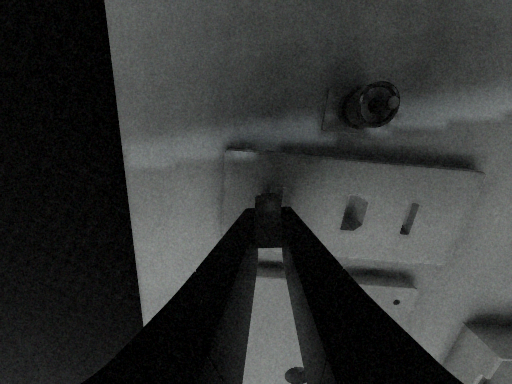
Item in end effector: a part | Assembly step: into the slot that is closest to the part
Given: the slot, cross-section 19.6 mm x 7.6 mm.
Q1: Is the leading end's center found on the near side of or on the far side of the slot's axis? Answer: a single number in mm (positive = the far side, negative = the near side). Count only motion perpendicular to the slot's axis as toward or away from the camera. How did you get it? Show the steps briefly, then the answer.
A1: Leading end at [269, 212], slot at [276, 206]
Gap along the axis ≈ 1.2 mm
Pushed straight in, it lands at [269, 211]
Its miss has a component of 2.9 px to the far side
Scale that way ≈ 1.95 px/mm
Offset = 2.9 / 1.95 = 1.5 mm
So: 1.5

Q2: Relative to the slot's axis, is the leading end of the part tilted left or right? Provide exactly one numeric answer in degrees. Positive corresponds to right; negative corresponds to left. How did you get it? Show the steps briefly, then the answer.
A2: Leading end at [269, 212]
20 mm back along its center line: [268, 228]
If it were straight, that would be at [271, 233]
The difference has a component of 2.4 px left
At about 2.67 px/mm, that's 2.4 / 2.67 = 0.9 mm
Its rear end leans asin(0.9 / 20) = 3° that way, so its leading end points right
So: 3

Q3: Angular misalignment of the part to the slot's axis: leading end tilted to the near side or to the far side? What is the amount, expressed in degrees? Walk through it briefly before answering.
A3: If it were straight, the part would be seen about 24° from end-on
It's seen about 18° from end-on
Its rear end leans 24 - 18 = 6° to the near side, so its leading end points to the far side
So: Far side, 6°

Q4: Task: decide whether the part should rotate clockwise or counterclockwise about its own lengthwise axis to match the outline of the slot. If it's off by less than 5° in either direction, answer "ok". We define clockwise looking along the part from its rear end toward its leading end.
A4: Clockwise
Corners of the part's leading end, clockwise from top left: [260, 193], [275, 192], [277, 230], [263, 230]
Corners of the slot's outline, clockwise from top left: [270, 186], [287, 187], [282, 226], [266, 224]
